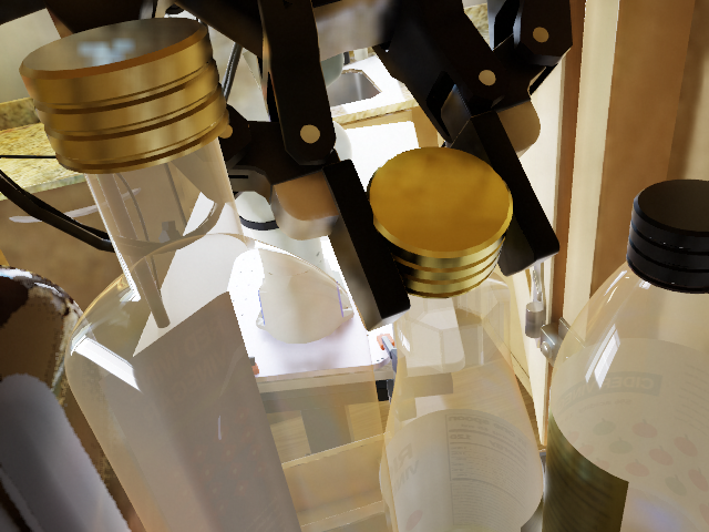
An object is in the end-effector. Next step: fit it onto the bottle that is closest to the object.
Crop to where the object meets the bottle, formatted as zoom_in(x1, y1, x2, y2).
zoom_in(300, 100, 590, 390)
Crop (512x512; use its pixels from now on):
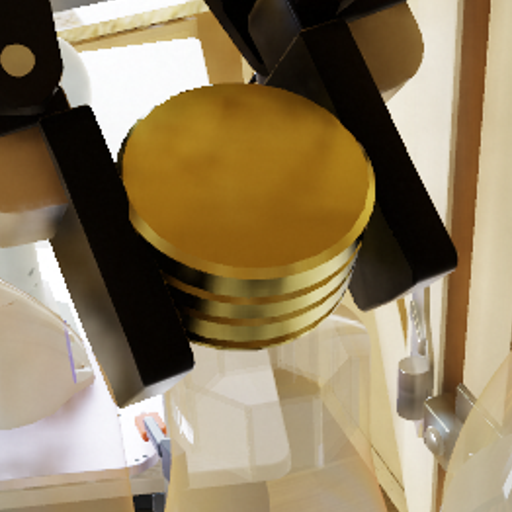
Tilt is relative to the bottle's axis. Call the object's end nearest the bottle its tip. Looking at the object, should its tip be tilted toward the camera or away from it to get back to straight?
toward
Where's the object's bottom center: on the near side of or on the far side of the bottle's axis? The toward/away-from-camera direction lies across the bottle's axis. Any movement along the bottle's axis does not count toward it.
Near side
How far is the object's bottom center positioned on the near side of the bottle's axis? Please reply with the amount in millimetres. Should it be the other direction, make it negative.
2.2
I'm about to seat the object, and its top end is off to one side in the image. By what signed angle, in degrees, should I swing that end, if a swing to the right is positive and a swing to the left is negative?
-9°
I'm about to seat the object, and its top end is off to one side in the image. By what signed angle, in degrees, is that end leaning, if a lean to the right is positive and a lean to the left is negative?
9°
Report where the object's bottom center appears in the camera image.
(231,251)
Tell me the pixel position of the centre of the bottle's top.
(263,345)
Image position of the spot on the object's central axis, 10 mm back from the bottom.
(239,207)
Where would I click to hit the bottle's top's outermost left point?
(159,351)
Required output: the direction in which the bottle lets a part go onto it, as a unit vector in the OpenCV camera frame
[0.13, 0.82, 0.56]
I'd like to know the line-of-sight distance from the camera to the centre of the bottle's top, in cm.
17.5 cm
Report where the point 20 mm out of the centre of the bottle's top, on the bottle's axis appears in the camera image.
(257,235)
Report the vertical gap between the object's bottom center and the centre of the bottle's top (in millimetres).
18.9
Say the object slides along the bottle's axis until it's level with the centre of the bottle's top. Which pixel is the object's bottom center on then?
(239,355)
